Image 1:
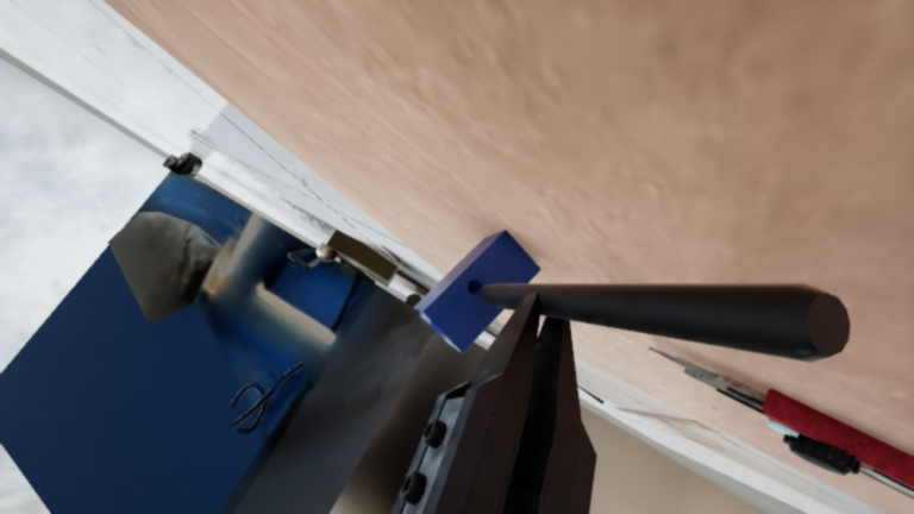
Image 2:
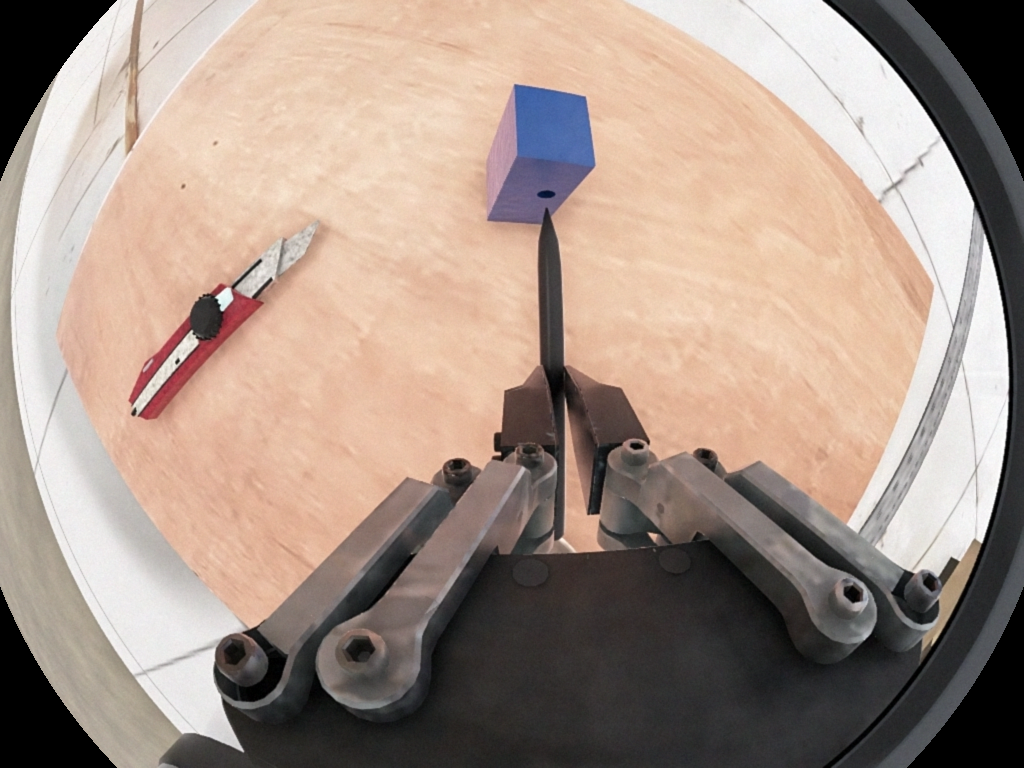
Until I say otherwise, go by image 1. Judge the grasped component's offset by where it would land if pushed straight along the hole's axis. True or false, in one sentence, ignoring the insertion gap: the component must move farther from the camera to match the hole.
True, it must move farther from the camera.

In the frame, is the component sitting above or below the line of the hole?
Below

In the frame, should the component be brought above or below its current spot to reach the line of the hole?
Above
